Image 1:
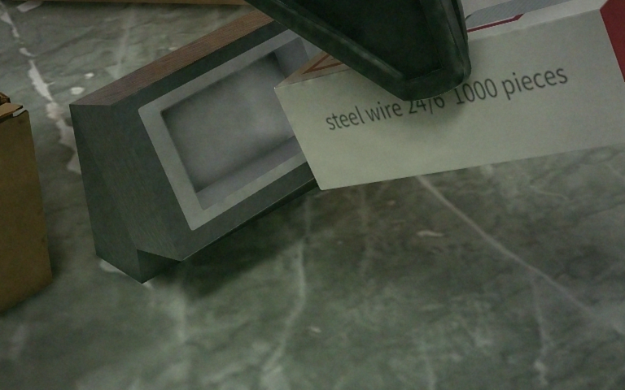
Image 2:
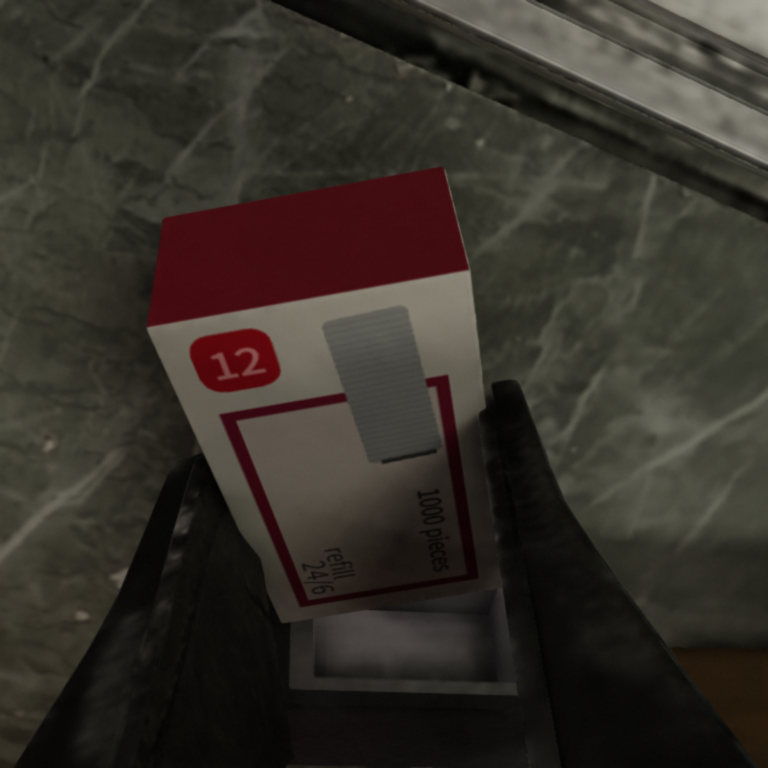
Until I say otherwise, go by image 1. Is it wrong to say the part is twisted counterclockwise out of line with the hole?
No

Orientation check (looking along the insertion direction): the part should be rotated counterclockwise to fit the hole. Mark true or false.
False

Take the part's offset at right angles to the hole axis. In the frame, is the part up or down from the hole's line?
It's up from the line in the frame.

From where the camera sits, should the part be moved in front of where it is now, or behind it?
in front

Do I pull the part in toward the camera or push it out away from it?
Pull it in toward the camera, 7.3 mm.

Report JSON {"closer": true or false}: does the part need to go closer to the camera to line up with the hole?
{"closer": true}

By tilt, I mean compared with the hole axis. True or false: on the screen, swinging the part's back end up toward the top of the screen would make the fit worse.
True

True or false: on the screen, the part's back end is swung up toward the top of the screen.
True

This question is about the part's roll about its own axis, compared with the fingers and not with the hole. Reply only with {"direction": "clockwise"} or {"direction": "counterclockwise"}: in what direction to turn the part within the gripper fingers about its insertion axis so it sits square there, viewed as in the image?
{"direction": "clockwise"}

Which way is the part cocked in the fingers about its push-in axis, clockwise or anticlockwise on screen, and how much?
anticlockwise, 5°

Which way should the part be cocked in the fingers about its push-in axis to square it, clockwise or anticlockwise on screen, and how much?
clockwise, 5°

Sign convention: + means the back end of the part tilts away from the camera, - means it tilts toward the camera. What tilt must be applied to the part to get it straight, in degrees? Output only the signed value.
-14

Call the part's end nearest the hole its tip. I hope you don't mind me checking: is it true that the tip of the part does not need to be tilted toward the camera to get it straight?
Yes

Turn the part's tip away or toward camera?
away
